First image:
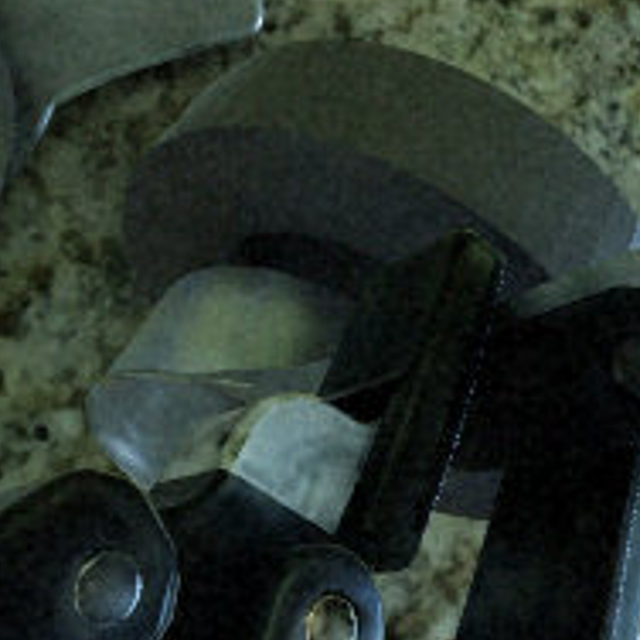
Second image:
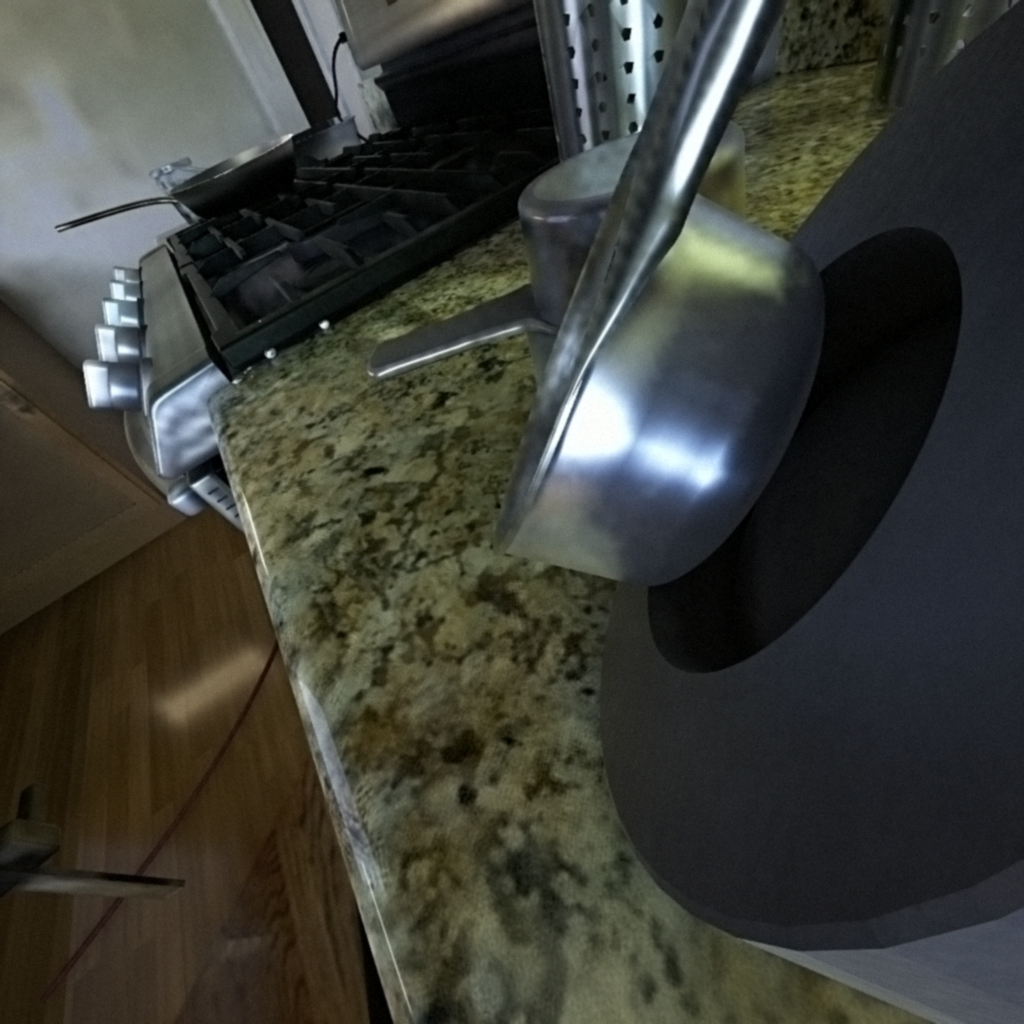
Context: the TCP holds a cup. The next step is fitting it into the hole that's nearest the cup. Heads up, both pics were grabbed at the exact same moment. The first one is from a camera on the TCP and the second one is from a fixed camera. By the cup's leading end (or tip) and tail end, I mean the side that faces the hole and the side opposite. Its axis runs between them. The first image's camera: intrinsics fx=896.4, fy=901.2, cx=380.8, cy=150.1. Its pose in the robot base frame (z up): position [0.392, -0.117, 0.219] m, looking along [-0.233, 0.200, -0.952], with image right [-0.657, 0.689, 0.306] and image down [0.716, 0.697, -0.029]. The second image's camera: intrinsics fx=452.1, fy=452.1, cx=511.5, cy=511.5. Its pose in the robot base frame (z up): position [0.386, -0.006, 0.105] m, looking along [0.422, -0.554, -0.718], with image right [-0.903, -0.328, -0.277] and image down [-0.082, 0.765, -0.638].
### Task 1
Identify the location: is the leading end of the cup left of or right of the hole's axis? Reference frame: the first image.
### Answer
Left
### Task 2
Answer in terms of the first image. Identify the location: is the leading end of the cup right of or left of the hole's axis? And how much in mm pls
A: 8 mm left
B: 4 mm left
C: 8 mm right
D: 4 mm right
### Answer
A
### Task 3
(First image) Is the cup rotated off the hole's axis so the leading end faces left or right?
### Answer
Left
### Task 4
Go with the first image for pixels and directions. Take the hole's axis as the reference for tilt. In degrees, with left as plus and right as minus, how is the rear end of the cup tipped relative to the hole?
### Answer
-7.3°
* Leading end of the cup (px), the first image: [297, 355]
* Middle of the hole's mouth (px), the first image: [350, 352]
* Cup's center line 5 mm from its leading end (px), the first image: [286, 377]
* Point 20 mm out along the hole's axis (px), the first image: [299, 438]
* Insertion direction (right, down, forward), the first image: [0.44, -0.62, 0.65]
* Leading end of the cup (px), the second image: [697, 431]
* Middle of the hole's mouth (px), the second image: [744, 464]
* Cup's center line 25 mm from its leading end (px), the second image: [555, 380]
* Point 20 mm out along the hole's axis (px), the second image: [618, 415]
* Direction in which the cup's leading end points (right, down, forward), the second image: [0.95, 0.32, 0.08]
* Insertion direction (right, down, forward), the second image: [0.93, 0.37, -0.03]
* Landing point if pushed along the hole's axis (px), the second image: [733, 445]
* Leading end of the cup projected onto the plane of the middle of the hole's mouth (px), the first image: [313, 330]
